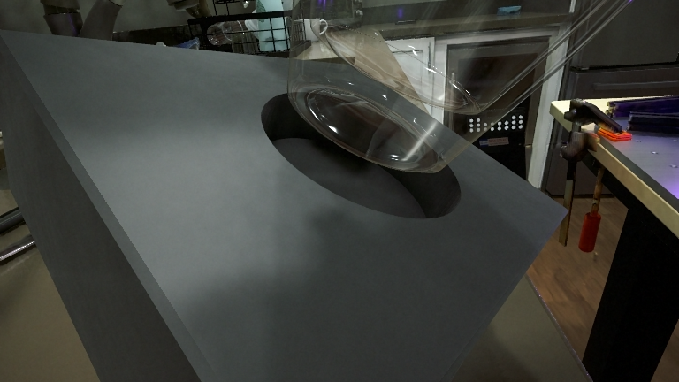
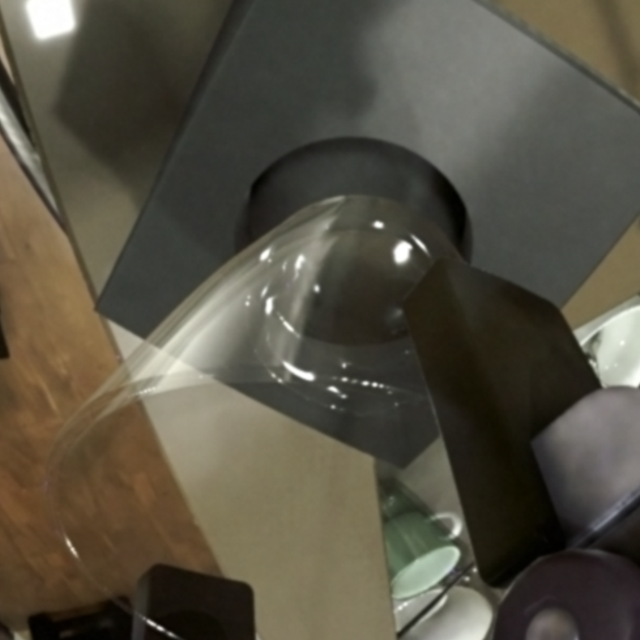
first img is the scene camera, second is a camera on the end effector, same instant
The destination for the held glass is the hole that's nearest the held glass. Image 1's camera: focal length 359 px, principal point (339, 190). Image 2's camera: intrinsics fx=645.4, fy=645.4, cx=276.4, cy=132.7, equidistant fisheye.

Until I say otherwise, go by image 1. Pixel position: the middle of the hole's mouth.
(365, 145)
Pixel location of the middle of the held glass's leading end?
(367, 124)
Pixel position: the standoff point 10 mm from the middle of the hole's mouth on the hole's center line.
(382, 110)
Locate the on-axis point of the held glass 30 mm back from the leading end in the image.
(425, 10)
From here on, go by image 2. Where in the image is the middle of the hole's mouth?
(352, 250)
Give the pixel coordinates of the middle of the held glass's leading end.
(358, 283)
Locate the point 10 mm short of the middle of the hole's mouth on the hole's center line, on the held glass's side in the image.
(349, 274)
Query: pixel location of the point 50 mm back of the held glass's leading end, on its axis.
(333, 446)
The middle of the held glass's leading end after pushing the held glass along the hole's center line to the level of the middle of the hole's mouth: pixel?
(359, 277)
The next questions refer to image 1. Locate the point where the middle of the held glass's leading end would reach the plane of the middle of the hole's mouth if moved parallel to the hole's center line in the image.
(363, 132)
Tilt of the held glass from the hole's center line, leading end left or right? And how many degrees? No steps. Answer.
left, 1°
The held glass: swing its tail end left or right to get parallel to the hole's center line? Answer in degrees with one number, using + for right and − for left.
-1
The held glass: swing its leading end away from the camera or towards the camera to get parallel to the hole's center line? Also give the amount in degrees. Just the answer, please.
0°
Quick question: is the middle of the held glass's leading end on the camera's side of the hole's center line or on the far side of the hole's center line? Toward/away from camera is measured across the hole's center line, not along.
far side
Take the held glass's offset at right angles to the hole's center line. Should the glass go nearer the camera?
Yes
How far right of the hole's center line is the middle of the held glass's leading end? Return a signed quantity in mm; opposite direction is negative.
-1.9
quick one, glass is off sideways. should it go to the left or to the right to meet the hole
to the right
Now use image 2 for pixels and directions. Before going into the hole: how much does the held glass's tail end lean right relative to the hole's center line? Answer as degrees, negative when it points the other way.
-1
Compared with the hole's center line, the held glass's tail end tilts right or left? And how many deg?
left, 1°
